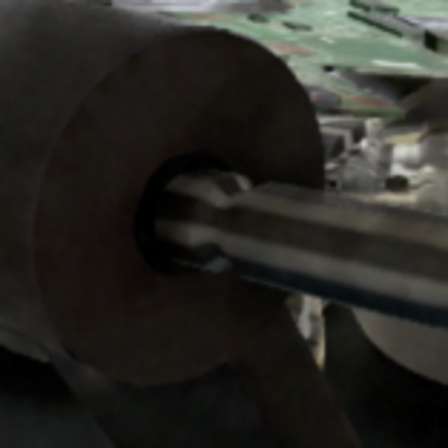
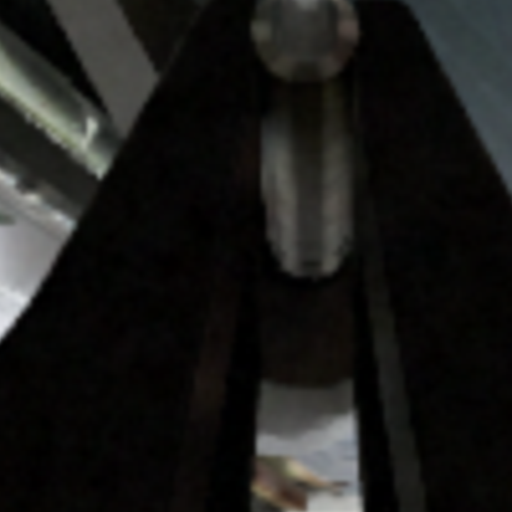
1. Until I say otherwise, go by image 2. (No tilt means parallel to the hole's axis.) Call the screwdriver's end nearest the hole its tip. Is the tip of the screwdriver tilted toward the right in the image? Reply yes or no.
yes

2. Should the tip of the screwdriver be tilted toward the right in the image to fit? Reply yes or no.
no

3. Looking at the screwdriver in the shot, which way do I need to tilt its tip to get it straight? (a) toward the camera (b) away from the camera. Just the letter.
a

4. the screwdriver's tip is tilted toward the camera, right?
no

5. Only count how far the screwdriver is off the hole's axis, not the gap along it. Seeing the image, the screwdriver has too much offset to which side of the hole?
The right

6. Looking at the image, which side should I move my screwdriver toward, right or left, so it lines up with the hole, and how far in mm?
Left, 0.7 mm

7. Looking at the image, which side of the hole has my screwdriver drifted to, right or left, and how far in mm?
Right, 0.7 mm
